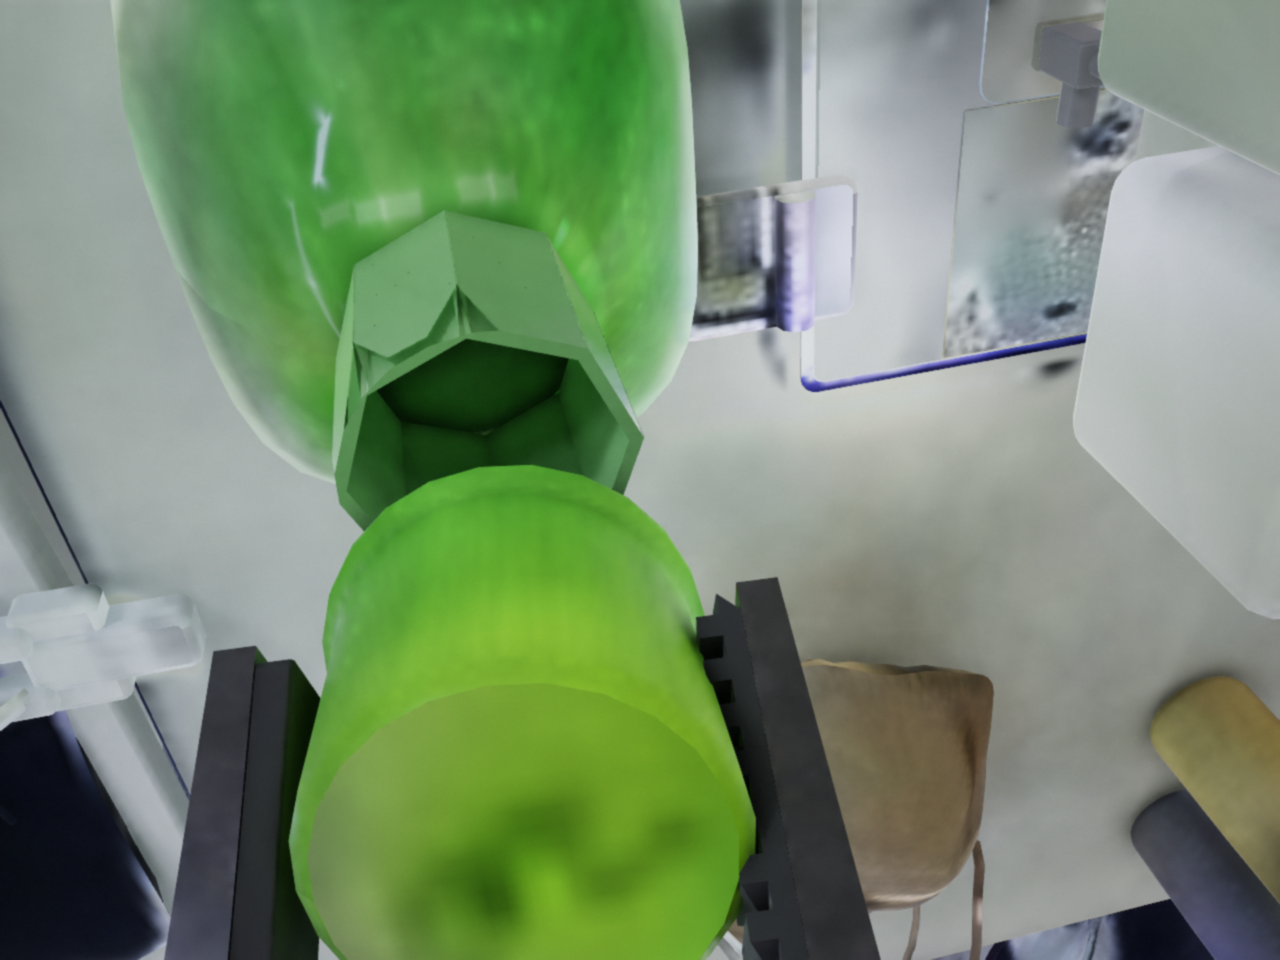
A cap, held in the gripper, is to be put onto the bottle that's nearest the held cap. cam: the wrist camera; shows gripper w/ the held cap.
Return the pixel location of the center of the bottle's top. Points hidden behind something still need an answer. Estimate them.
(490, 465)

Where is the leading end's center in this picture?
(518, 638)

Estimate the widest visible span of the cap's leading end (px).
376 px

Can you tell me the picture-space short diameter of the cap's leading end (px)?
334 px

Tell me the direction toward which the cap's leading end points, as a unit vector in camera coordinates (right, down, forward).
[-0.06, -0.32, 0.95]

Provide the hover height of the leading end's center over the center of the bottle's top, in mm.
9 mm

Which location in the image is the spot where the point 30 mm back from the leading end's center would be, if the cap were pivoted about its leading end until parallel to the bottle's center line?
(566, 896)

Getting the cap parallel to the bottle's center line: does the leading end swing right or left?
Left

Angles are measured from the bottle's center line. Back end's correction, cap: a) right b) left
a

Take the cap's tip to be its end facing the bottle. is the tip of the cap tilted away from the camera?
yes

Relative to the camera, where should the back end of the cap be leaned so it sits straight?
Away from the camera

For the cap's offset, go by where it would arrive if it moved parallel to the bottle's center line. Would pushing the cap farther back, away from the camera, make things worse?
Yes
